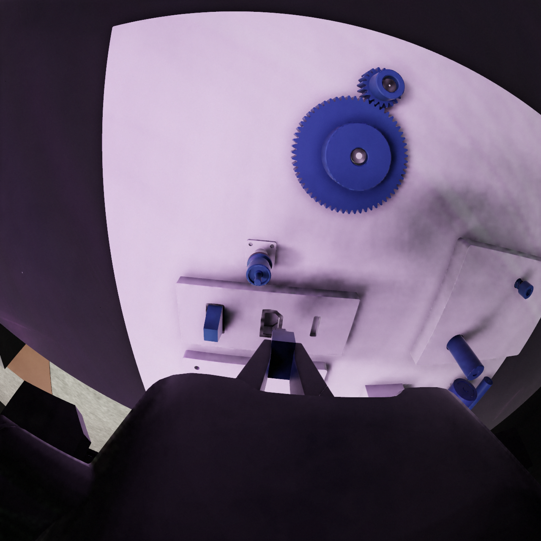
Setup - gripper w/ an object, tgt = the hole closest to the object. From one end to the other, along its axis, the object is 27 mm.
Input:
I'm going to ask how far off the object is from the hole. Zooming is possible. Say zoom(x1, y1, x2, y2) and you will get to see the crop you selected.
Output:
zoom(210, 270, 350, 410)
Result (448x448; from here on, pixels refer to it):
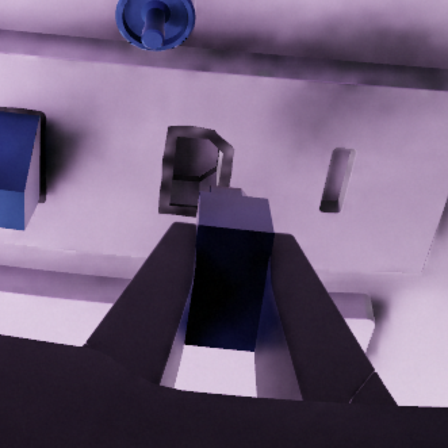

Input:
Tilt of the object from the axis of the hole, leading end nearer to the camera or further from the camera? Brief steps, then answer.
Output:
Leading end at (225, 229)
20 mm back along its center line: (227, 273)
If it were straight, that would be at (227, 308)
The difference has a component of 29.7 px nearer to the camera
At about 4.14 px/mm, that's 29.7 / 4.14 = 7.2 mm
Its rear end leans asin(7.2 / 20) = 21° that way, so its leading end points further from the camera
Answer: further

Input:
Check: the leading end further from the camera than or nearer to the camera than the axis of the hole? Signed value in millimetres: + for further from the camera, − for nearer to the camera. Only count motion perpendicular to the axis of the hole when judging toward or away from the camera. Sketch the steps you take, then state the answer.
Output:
Leading end at (225, 229), hole at (196, 174)
Gap along the axis ≈ 18.7 mm
Pushed straight in, it lands at (223, 167)
Its miss has a component of 6.6 px nearer to the camera
Scale that way ≈ 3.87 px/mm
Offset = 6.6 / 3.87 = 1.7 mm
Answer: -1.7

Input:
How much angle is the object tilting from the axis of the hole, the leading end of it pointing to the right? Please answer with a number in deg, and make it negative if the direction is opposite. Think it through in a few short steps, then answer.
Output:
Leading end at (225, 229)
20 mm back along its center line: (227, 273)
If it were straight, that would be at (227, 308)
The difference has a component of 0.8 px to the left
At about 6.11 px/mm, that's 0.8 / 6.11 = 0.1 mm
Its rear end leans asin(0.1 / 20) = 0° that way
Answer: 0

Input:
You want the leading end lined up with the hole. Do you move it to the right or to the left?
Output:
left

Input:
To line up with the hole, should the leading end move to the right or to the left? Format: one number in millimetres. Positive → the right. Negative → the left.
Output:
-5.5

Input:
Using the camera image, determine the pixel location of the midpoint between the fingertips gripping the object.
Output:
(222, 249)

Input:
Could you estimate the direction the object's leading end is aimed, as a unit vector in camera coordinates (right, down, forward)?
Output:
[0.02, -0.11, 0.99]

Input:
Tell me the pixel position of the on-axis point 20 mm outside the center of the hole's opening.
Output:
(195, 241)
